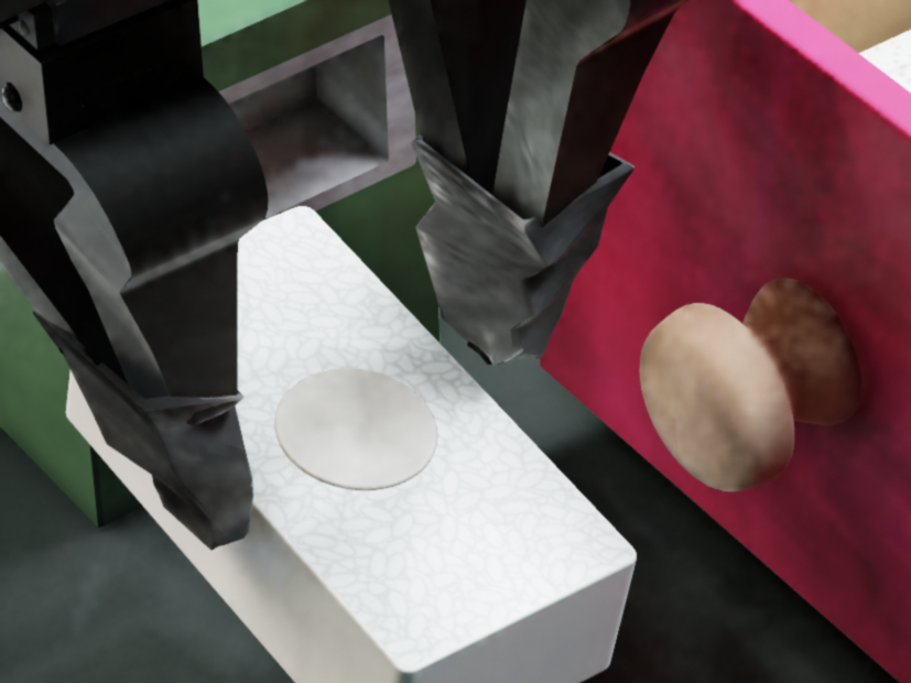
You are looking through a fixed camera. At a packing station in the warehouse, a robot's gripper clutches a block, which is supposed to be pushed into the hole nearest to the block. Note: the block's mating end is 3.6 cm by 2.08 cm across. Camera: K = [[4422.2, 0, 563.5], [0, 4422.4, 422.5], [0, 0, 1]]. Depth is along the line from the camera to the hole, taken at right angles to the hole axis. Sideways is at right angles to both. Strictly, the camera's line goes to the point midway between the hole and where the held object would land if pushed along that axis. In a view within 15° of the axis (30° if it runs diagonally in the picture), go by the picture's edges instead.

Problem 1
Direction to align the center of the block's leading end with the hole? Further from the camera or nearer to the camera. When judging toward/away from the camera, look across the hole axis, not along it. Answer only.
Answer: further
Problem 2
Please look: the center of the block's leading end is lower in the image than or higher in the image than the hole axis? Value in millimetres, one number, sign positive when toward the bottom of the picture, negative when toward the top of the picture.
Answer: 23
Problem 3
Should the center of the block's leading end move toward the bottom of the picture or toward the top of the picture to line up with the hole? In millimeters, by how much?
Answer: 23 mm up
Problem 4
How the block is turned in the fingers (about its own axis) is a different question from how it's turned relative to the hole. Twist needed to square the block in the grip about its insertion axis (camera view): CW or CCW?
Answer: CCW
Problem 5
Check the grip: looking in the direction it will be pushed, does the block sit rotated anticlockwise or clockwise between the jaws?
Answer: It sits rotated clockwise between the jaws.
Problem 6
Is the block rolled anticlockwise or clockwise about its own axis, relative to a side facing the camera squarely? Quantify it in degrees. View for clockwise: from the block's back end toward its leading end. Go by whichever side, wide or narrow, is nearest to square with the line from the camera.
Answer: 32.5° clockwise
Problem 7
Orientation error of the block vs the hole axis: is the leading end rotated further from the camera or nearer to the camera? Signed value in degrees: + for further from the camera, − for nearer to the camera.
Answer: -8.1
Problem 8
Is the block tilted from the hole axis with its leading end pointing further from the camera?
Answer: no
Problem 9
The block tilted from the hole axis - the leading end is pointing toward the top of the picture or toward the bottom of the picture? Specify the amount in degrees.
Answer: 3.5° up
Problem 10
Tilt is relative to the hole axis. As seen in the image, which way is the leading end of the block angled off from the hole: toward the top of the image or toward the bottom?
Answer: top
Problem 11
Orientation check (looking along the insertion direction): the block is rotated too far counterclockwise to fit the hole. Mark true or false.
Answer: False
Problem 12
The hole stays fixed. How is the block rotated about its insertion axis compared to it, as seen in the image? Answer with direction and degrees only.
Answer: clockwise 4.6 degrees
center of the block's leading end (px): (182,305)
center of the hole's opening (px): (271,150)
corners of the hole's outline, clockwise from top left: (148,139), (384,33), (388,161), (159,268)
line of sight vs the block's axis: 57.5°
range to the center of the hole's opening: 58.3 cm
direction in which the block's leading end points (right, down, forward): [-0.61, -0.64, 0.47]
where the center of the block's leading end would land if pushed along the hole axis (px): (124,249)
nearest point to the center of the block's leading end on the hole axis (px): (332,204)
